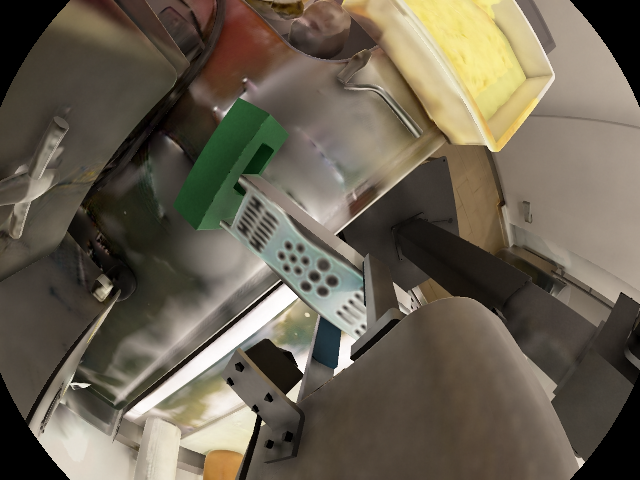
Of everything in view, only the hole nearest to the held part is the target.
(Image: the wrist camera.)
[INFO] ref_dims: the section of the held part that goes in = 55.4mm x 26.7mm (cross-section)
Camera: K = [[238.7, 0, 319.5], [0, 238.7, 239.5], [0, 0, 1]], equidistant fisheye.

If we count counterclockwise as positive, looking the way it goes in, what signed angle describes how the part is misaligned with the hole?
14.5°
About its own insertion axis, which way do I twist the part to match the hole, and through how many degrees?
Clockwise, through 14.5 degrees.
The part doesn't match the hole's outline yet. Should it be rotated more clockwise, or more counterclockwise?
It should be rotated more clockwise.
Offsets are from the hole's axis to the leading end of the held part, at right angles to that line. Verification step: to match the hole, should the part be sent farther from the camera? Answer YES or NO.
YES
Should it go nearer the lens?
No
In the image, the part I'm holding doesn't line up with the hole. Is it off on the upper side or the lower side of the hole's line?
lower
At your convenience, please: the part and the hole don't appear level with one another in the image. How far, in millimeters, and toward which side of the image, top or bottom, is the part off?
Toward the bottom, 30.1 mm
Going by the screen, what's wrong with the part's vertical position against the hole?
It's low
